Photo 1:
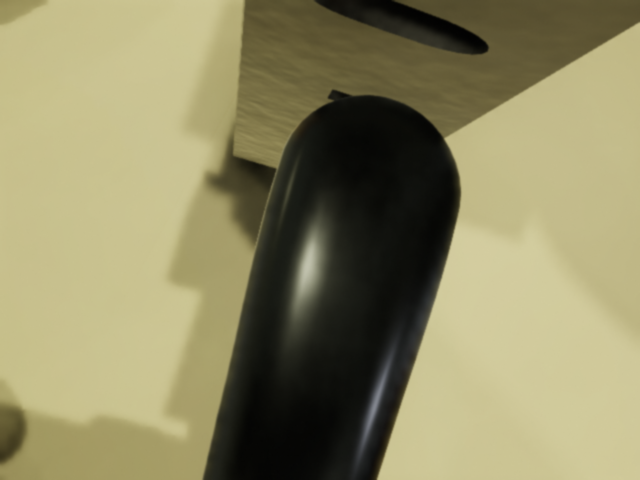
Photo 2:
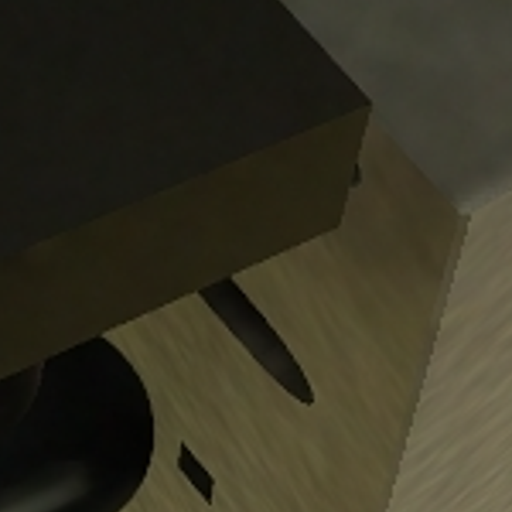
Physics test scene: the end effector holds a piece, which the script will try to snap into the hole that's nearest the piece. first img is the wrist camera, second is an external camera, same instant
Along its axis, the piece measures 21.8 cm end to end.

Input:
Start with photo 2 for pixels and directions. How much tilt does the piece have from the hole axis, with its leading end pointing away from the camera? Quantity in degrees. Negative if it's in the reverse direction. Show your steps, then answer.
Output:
If it were straight, the piece would be seen about 71° from end-on
It's seen about 66° from end-on
Its tail end leans 71 - 66 = 5° toward the camera, so its leading end points away from the camera
So: +5
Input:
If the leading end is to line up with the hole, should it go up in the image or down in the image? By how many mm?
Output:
1.2 mm up
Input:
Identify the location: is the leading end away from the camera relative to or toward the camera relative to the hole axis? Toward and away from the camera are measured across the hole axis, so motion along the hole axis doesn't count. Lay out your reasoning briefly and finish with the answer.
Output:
Photo 2: leading end at [130, 364], hole at [221, 294]
Photo 1: leading end at [393, 100], hole at [397, 19]
Let g be the gap along the axis, d the offset away from photo 2's camera, and s the offset downward in photo 2
s ≈ 1.2 mm
In photo 2 it looks 8.6 mm out along the axis: 0.93 g + 0.37 d = 8.6
In photo 1 it looks 1.9 mm across the axis (right is positive): -0.59 d + 0.81 s = 1.9
Solving: g = 9.9 mm, d = -1.6 mm
So: toward
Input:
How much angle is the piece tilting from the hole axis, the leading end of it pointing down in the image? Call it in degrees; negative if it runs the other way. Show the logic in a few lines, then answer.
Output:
Leading end at [130, 364]
10 mm back along its center line: [17, 420]
If it were straight, that would be at [18, 428]
The difference has a component of 7.3 px up in the image
At about 13.61 px/mm, that's 7.3 / 13.61 = 0.5 mm
Its tail end leans asin(0.5 / 10) = 3° that way, so its leading end points down in the image
So: +3
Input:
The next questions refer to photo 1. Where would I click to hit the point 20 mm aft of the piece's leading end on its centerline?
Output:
[351, 266]
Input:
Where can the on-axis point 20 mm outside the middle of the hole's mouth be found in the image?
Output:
[355, 180]
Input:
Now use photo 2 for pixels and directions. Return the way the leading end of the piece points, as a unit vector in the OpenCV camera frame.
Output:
[0.72, -0.42, 0.55]
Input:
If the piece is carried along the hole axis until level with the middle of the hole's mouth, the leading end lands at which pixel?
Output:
[235, 303]
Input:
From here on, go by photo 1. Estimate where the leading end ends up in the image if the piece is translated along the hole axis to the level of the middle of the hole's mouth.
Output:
[413, 20]
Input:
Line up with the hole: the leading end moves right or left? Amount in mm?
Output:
1.9 mm left
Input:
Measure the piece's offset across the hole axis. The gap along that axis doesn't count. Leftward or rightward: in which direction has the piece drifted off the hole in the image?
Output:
Rightward
